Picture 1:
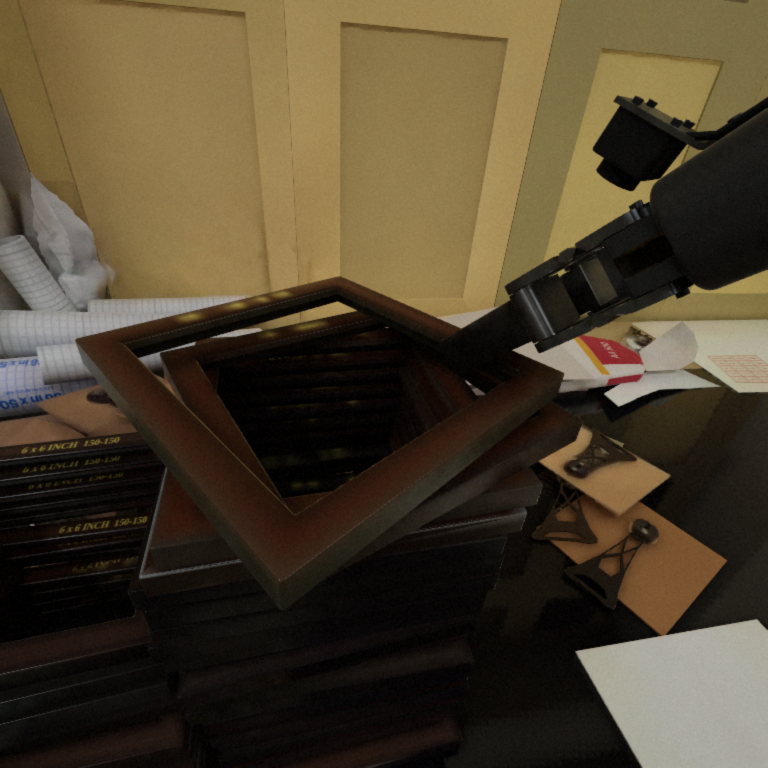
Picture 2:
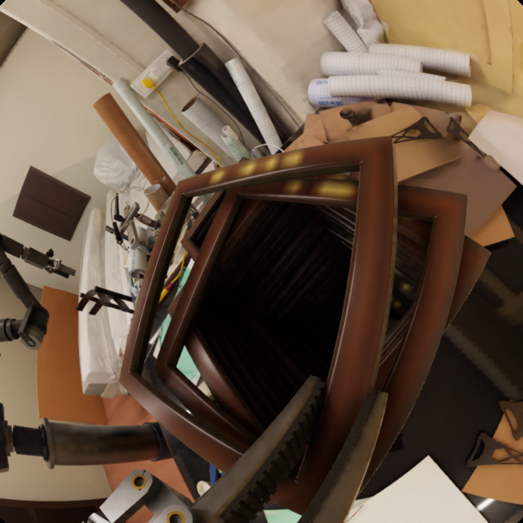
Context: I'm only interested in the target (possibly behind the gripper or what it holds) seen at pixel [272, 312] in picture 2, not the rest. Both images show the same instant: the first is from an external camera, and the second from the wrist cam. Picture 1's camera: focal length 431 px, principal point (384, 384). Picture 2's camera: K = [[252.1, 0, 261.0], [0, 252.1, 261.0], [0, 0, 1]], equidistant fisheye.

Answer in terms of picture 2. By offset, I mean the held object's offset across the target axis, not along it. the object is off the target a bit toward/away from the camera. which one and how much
away, 23 mm
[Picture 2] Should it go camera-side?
Yes.
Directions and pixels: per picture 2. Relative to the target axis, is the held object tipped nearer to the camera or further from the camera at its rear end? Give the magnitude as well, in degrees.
nearer, 1 degree
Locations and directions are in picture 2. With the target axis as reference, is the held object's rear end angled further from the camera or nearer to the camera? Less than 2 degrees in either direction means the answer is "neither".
neither
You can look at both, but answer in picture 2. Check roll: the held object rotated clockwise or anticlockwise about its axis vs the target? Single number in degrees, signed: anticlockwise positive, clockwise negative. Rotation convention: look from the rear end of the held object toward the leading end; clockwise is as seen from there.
11
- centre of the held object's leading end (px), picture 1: (324, 379)
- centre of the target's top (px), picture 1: (357, 383)
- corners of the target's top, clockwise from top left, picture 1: (158, 352), (392, 302), (585, 419), (273, 584)
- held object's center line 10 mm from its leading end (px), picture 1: (324, 363)
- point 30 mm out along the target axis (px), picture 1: (359, 337)
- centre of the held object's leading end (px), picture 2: (231, 299)
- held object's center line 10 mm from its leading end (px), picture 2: (220, 295)
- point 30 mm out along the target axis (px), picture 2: (238, 301)
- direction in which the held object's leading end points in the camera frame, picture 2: [0.55, 0.33, 0.76]
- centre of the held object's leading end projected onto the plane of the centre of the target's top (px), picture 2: (243, 302)
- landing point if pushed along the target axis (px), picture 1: (324, 396)
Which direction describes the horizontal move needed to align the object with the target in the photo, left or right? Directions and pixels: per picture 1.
Right
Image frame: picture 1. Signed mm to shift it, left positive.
-19 mm
